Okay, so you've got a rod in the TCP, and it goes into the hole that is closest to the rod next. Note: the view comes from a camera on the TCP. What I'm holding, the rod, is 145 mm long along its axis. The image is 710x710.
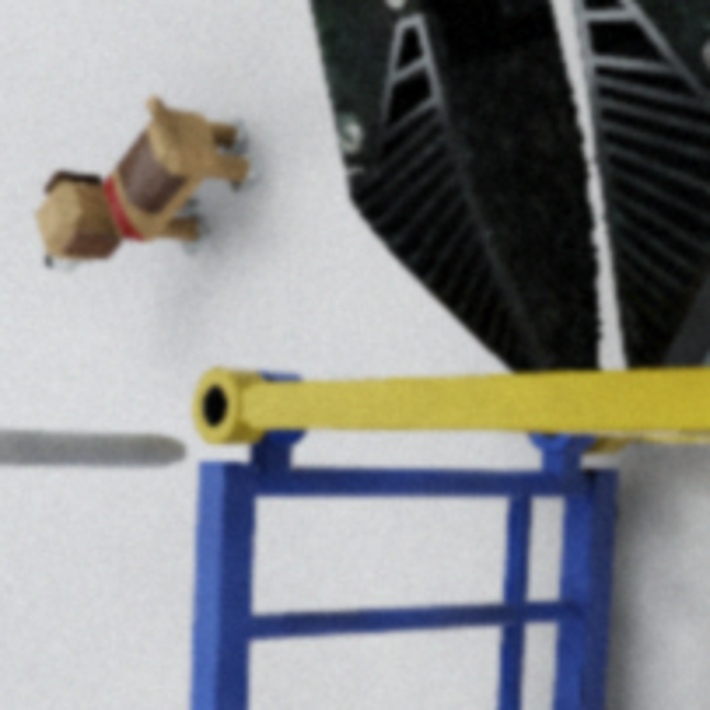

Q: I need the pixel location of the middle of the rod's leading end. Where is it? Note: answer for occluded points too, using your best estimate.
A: (180, 451)
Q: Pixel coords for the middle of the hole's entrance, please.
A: (214, 406)
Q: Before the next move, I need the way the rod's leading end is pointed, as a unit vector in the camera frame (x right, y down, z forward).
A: [0.76, -0.03, 0.65]
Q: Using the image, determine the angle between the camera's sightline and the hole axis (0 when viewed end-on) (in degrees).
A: 53 degrees
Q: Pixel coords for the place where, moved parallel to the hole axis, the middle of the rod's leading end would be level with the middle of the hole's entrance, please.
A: (218, 452)
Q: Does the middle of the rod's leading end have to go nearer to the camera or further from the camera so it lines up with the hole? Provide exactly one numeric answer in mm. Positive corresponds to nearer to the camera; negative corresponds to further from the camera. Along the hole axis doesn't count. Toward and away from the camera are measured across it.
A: -2
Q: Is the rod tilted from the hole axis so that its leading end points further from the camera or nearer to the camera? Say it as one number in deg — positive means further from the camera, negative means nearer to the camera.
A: +9
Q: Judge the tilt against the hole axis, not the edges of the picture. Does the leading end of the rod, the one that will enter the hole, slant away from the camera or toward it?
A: away
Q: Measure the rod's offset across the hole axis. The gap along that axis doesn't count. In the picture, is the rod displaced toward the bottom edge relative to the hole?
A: Yes
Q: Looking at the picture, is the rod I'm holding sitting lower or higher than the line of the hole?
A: lower
